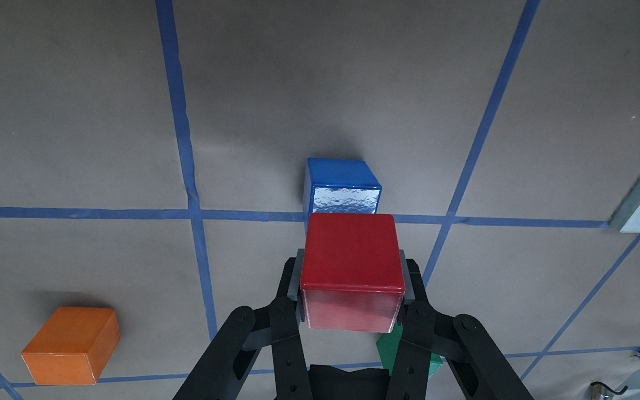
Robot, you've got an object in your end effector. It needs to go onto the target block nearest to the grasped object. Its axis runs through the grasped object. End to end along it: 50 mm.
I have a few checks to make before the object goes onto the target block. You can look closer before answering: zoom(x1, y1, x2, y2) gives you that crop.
zoom(220, 110, 460, 350)
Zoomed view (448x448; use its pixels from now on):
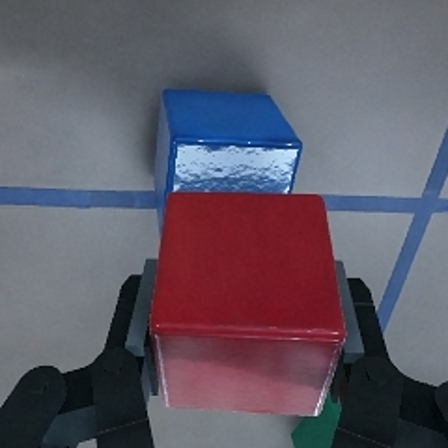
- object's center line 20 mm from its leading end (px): (242, 287)
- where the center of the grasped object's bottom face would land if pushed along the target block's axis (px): (230, 202)
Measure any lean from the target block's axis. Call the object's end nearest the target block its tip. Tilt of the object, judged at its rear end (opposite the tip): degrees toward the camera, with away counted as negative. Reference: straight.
-10°
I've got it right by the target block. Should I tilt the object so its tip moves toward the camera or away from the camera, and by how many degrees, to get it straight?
Tip away from the camera, 10°
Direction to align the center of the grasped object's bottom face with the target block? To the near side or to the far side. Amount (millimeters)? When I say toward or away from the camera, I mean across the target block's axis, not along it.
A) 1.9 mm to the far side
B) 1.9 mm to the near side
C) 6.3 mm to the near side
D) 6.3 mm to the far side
B
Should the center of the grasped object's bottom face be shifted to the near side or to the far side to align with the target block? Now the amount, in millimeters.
1.9 mm to the near side
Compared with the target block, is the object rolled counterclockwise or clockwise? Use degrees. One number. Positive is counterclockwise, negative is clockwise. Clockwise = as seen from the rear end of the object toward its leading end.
9
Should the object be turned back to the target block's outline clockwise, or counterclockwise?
clockwise
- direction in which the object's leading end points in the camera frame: [0.07, -0.68, 0.73]
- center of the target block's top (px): (230, 198)
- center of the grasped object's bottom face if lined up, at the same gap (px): (242, 233)
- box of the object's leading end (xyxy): [167, 187, 323, 281]
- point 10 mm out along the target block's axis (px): (235, 213)
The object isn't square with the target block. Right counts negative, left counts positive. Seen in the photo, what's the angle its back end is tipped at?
14°
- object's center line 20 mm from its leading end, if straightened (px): (255, 277)
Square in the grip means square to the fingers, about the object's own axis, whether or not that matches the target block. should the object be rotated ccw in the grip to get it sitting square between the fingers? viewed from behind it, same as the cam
yes
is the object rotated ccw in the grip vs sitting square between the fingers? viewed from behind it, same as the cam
no
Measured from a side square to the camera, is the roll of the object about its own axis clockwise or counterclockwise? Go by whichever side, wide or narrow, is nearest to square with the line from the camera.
clockwise
